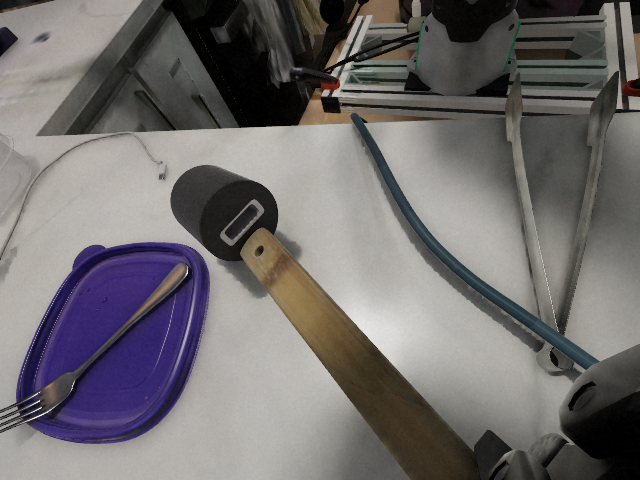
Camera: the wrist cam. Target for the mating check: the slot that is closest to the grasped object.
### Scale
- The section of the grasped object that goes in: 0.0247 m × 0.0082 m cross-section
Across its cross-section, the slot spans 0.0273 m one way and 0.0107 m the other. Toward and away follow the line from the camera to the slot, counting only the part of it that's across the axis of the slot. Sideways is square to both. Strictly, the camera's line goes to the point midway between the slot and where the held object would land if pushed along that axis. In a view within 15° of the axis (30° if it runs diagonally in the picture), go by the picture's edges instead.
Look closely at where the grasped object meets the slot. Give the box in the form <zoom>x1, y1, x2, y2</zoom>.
<zoom>180, 200, 320, 340</zoom>
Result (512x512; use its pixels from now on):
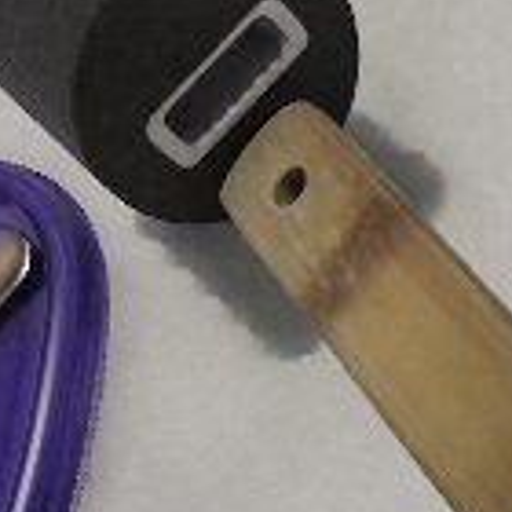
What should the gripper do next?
Swing the grasped object's tail end 9° toward the top of the picture, pivoting on its leading end. Turn it 10° clockwise, as seen from its tail end. Move the grasped object 0.006 m toward the top of the picture and 0.012 m nearer to the camera. Then guide it straight in.
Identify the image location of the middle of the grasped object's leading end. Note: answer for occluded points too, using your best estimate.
(263, 147)
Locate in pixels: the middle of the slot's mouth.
(229, 82)
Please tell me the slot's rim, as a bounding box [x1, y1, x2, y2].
[157, 9, 297, 155]
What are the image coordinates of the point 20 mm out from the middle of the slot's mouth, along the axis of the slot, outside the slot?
(284, 117)
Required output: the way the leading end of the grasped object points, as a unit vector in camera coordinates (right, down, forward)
[-0.55, -0.45, 0.71]
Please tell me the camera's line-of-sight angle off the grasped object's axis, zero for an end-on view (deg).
36°
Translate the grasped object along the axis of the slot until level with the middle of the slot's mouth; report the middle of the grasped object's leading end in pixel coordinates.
(255, 141)
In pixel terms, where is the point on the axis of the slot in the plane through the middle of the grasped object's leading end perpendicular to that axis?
(238, 87)
